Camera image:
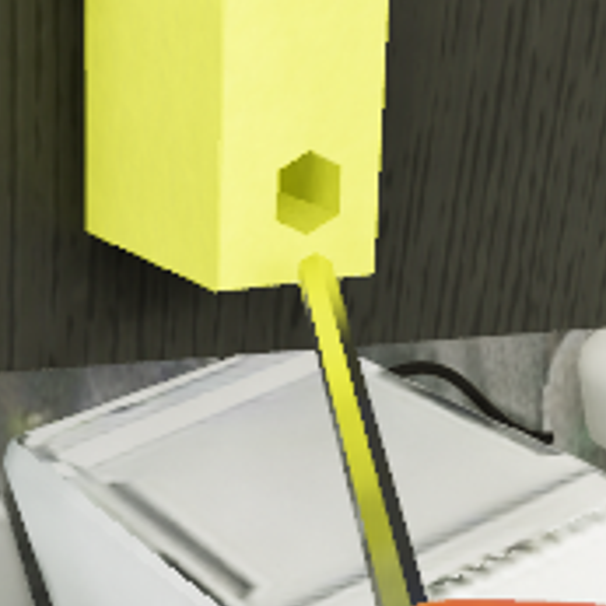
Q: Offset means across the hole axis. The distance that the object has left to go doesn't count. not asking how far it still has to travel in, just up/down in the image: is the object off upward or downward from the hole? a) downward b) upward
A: a
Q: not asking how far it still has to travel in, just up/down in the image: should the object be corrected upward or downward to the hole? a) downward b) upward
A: b
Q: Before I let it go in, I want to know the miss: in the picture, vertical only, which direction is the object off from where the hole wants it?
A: Down
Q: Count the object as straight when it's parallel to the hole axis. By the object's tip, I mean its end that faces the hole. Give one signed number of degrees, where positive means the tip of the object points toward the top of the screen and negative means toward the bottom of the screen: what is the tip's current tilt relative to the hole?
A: 14.9
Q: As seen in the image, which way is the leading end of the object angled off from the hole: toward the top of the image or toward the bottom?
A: top
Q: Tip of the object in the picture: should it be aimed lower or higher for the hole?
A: lower
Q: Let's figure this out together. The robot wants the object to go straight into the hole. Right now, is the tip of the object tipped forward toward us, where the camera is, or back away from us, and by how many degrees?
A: Back away from us, 21.6 degrees.
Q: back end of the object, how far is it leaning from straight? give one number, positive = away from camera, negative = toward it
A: -21.6°
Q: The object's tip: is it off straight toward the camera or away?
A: Away, by 21.6°.
